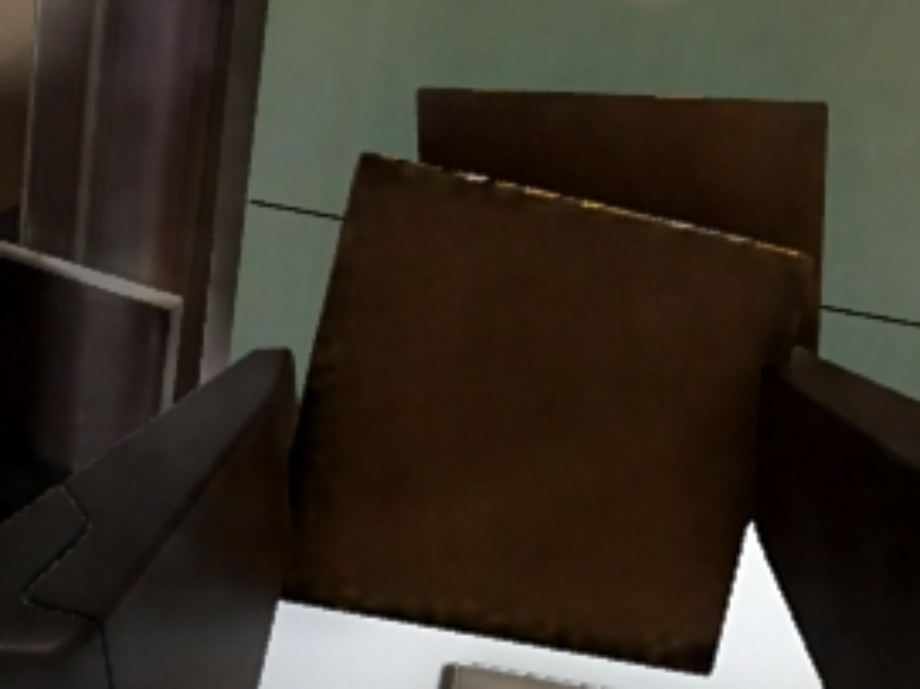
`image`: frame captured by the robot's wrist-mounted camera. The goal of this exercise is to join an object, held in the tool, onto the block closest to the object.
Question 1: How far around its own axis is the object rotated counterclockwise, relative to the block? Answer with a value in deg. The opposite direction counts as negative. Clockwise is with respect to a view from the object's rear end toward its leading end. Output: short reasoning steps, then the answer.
Across its leading end, its midline runs from (306, 341) to (713, 431)
Matched to the block, that would run from (302, 394) to (722, 379)
So it's rolled about 15° clockwise
Answer: -15
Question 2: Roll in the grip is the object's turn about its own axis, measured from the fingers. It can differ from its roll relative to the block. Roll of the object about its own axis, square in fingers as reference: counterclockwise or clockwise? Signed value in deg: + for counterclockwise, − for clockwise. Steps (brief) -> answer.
Across its leading end, its midline runs from (306, 341) to (713, 431)
Square in the fingers, that would run from (302, 391) to (722, 382)
So it's rolled about 15° clockwise
Answer: -15
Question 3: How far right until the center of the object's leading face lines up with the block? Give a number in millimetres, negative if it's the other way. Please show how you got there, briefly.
Leading end at (512, 386), block at (620, 283)
Gap along the axis ≈ 7.5 mm
Pushed straight on, it lands at (511, 363)
Its miss has a component of 121.1 px left
Scale that way ≈ 8.58 px/mm
Offset = 121.1 / 8.58 = 14.1 mm
Answer: 14.1
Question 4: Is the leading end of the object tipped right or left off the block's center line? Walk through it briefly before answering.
Leading end at (512, 386)
10 mm back along its center line: (518, 425)
If it were straight, that would be at (512, 423)
The difference has a component of 6.0 px right
At about 9.79 px/mm, that's 6.0 / 9.79 = 0.6 mm
Its rear end leans asin(0.6 / 10) = 3° that way, so its leading end points left
Answer: Left
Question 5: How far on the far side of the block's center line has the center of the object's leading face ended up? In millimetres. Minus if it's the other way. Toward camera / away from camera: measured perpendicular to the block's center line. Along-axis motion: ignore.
7.5
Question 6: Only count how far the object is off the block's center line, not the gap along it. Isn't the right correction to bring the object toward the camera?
Yes
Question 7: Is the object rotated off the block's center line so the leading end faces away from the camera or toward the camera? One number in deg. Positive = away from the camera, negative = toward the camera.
-2
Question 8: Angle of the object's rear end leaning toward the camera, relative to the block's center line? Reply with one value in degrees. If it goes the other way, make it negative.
-2
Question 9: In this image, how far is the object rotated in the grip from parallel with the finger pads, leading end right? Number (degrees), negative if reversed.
2
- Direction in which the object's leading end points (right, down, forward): [0.00, -0.22, 0.98]
